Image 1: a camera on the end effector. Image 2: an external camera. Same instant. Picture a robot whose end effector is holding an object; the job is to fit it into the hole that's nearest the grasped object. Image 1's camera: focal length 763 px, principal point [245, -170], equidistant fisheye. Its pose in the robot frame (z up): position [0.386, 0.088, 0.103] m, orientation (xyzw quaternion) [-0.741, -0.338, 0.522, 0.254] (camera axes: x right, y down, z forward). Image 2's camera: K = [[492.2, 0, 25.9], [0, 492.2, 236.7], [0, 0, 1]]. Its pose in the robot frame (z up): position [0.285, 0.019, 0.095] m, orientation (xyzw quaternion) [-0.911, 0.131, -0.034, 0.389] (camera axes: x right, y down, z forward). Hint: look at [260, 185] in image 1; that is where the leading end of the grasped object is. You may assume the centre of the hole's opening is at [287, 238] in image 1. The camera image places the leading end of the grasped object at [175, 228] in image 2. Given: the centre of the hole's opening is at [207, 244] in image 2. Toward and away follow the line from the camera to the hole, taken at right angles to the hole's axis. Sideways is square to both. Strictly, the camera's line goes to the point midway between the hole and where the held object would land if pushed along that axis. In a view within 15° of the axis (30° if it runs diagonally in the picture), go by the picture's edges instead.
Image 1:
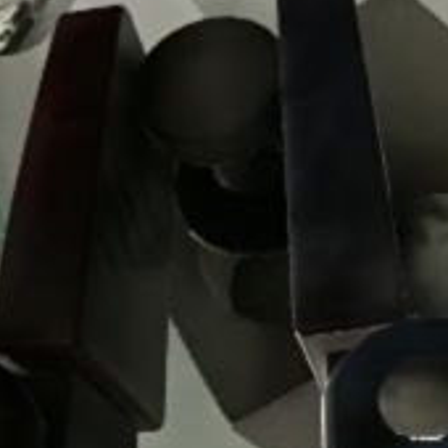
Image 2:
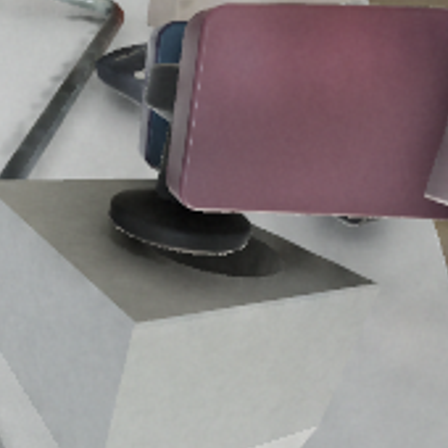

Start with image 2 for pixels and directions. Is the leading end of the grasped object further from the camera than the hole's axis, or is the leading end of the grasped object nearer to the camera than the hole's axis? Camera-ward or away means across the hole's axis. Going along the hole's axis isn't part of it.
nearer

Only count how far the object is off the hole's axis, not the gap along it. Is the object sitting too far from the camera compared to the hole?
No
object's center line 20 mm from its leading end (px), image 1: [212, 85]
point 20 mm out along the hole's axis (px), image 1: [240, 148]
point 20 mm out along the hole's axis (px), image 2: [245, 111]
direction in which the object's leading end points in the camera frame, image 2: [-0.11, 0.92, 0.37]
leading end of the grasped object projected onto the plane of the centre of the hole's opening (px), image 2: [171, 245]
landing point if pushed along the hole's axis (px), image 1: [265, 196]
